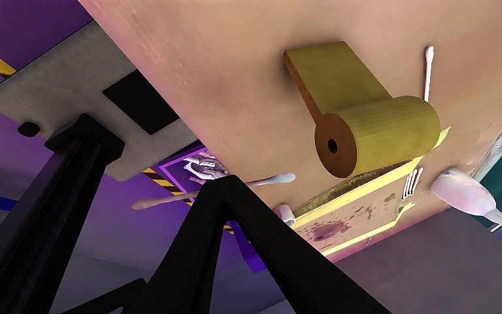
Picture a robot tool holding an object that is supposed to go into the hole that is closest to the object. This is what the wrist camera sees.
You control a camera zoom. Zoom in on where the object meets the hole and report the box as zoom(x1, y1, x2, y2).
zoom(220, 80, 380, 240)
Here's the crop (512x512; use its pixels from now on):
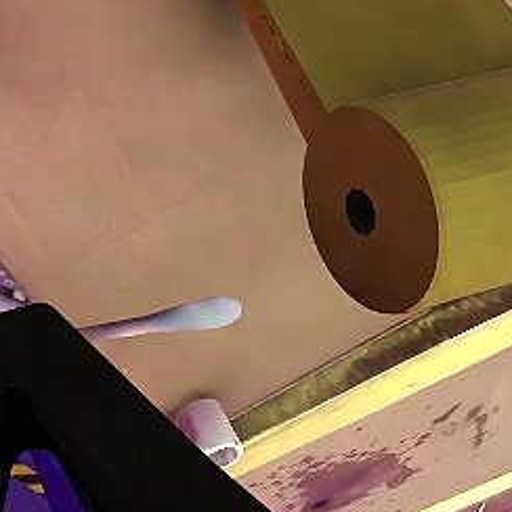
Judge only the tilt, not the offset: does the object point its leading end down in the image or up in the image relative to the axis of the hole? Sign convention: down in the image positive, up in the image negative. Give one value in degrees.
5
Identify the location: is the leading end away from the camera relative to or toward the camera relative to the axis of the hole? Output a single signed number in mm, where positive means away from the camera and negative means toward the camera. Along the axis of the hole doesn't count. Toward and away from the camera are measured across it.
8.8
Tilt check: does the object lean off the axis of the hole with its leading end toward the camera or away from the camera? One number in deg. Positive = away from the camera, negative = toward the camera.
-9
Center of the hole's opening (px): (360, 212)
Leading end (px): (242, 306)
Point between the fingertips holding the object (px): (4, 330)
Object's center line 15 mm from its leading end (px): (132, 326)
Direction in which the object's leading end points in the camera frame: [0.98, -0.18, -0.01]
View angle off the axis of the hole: 57°
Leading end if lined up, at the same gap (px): (250, 240)
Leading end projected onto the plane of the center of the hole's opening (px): (342, 279)
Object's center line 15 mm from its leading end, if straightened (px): (137, 335)
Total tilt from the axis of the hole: 11°
